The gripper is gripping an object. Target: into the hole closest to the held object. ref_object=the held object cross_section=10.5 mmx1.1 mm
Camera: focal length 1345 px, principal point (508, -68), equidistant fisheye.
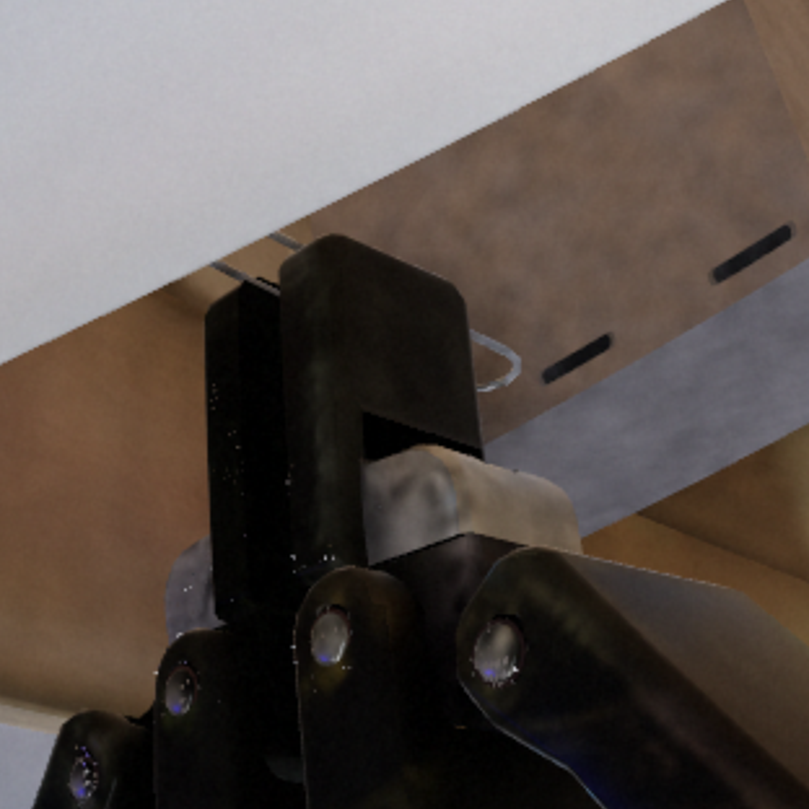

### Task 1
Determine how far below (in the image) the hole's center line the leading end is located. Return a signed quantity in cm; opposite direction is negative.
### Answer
0.54
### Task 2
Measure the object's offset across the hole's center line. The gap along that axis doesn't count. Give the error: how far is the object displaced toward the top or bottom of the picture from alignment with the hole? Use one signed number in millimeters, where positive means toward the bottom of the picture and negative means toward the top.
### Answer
+5.4 mm
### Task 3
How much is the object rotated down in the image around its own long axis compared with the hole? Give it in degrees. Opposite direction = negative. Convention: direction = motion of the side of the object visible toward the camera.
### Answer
0
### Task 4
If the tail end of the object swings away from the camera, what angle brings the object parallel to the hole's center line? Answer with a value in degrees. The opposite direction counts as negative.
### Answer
-4
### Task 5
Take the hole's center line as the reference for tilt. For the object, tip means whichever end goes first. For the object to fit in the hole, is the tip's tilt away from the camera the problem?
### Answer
No
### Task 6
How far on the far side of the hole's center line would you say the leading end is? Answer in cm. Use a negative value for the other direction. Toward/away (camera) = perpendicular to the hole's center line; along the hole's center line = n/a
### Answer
0.03
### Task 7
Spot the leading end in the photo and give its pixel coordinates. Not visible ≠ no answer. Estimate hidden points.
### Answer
(508, 382)
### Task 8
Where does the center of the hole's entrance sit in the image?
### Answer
(576, 359)
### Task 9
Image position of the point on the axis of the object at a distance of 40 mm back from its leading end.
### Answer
(251, 257)
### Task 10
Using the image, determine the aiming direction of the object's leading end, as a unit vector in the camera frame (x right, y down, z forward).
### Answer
[0.68, 0.52, 0.52]
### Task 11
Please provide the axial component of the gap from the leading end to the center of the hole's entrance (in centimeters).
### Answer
0.99 cm
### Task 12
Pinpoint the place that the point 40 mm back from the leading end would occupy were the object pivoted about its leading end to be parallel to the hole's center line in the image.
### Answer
(250, 293)
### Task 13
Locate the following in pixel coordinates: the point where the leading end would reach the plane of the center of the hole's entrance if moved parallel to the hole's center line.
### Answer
(560, 398)
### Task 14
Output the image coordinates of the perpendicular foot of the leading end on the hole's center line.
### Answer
(524, 341)
